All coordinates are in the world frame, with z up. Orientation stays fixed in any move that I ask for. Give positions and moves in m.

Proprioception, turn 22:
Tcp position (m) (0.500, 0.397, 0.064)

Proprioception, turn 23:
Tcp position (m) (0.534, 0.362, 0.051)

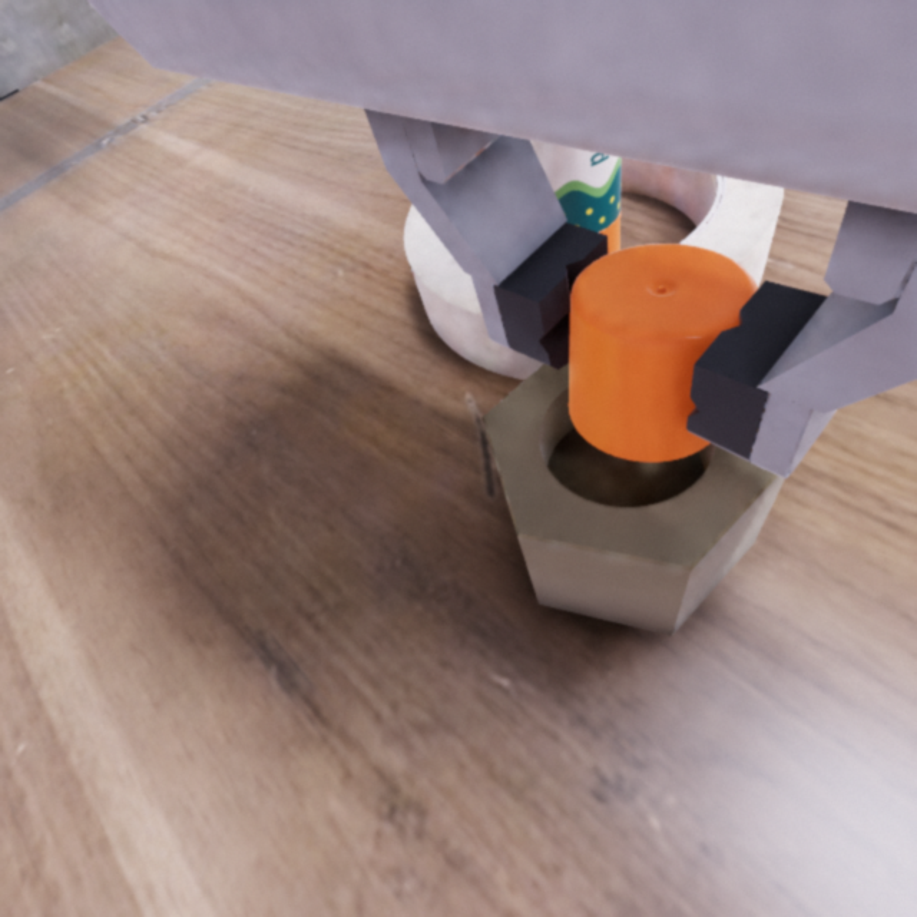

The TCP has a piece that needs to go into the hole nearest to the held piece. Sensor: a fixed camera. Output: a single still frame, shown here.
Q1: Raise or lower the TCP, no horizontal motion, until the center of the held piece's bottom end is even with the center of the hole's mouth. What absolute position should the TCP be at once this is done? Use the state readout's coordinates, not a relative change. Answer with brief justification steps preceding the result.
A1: Now at (0.534, 0.362, 0.051)
Move by (0.000, 0.000, -0.008)
x: 0.534 + 0.000 = 0.534
y: 0.362 + 0.000 = 0.362
z: 0.051 - 0.008 = 0.043
Answer: (0.534, 0.362, 0.043)

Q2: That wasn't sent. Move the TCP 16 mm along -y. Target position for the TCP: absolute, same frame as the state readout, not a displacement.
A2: (0.534, 0.346, 0.051)

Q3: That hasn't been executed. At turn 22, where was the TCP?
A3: (0.500, 0.397, 0.064)
